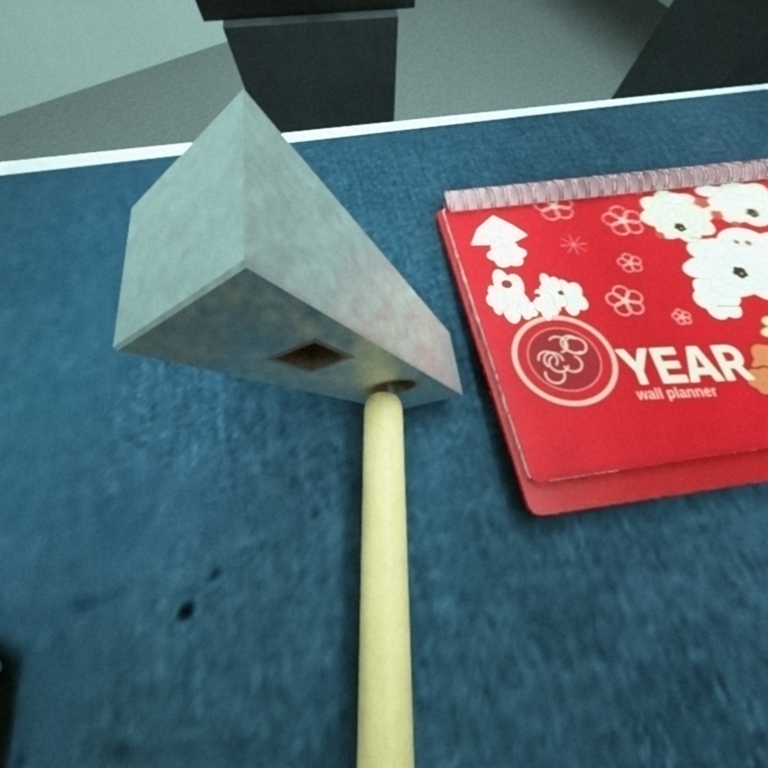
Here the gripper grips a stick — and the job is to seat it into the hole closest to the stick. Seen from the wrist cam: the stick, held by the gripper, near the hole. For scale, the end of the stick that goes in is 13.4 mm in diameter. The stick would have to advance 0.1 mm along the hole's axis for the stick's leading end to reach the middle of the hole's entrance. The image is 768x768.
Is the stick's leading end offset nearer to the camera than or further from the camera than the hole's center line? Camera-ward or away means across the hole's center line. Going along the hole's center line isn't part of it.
further
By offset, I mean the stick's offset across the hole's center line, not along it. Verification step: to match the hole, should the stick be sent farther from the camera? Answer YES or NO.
NO
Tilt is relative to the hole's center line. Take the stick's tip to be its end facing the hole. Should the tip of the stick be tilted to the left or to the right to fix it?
The tip should be tilted to the left.
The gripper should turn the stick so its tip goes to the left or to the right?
So the tip goes to the left.
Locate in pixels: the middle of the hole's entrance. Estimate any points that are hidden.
x=393, y=387
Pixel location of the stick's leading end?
x=383, y=393
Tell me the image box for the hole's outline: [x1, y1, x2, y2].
[370, 380, 416, 393]
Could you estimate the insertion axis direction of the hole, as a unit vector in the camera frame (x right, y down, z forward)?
[-0.14, -0.95, 0.27]
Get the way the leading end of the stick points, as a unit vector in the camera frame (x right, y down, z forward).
[-0.01, -0.96, 0.27]
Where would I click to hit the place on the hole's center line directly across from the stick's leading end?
x=393, y=387
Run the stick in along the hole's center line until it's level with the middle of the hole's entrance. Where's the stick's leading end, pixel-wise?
x=383, y=392
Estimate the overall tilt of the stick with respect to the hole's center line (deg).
7 degrees
